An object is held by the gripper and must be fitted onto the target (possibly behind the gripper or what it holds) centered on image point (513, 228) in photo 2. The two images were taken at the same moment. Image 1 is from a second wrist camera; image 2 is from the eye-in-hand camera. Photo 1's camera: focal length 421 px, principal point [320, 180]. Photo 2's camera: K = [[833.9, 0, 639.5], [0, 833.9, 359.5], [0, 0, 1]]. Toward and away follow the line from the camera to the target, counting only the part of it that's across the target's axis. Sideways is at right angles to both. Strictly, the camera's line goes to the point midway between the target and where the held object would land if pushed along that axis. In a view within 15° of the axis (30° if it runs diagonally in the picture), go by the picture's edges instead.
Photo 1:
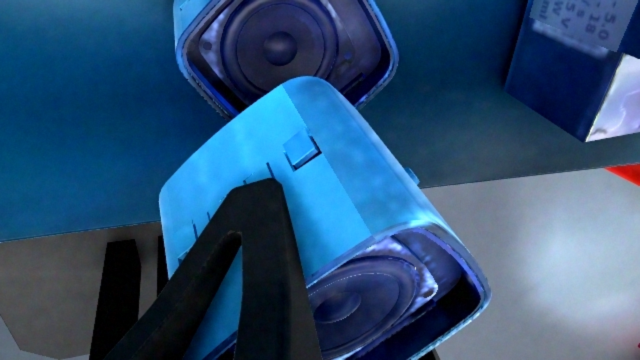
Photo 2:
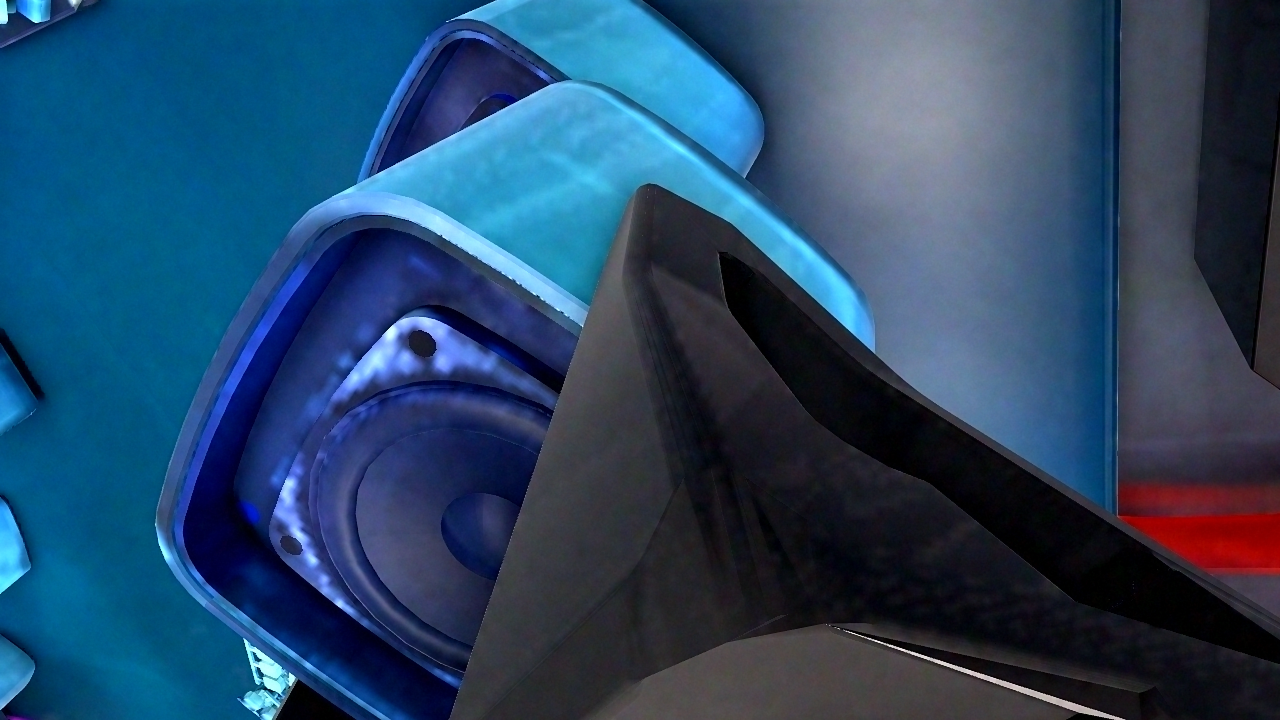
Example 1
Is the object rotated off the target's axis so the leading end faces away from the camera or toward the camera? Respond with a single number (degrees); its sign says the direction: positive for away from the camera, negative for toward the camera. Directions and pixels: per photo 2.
7
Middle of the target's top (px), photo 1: [297, 61]
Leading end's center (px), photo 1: [287, 185]
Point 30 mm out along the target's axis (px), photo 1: [318, 92]
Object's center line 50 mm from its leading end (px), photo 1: [338, 296]
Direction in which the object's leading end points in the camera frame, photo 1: [-0.35, -0.63, 0.69]
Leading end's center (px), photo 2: [618, 334]
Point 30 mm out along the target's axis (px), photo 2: [447, 290]
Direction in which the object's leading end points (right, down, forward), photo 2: [0.24, -0.45, 0.86]
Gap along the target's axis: 33.6 mm
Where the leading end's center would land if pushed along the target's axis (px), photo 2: [669, 254]
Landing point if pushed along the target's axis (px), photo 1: [269, 140]
